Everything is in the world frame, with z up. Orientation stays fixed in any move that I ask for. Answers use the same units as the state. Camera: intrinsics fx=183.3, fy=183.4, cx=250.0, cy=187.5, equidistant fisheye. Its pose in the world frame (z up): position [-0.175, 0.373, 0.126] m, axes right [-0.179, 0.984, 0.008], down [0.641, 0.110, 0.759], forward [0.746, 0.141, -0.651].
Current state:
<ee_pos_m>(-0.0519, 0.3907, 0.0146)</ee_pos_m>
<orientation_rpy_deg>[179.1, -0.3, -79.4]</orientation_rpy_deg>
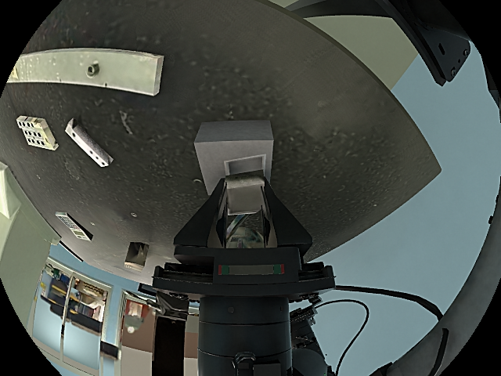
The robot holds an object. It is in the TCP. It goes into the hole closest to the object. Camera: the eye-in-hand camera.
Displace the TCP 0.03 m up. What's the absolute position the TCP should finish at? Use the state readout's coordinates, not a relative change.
(-0.0519, 0.3907, 0.0446)
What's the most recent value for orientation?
[179.1, -0.3, -79.4]
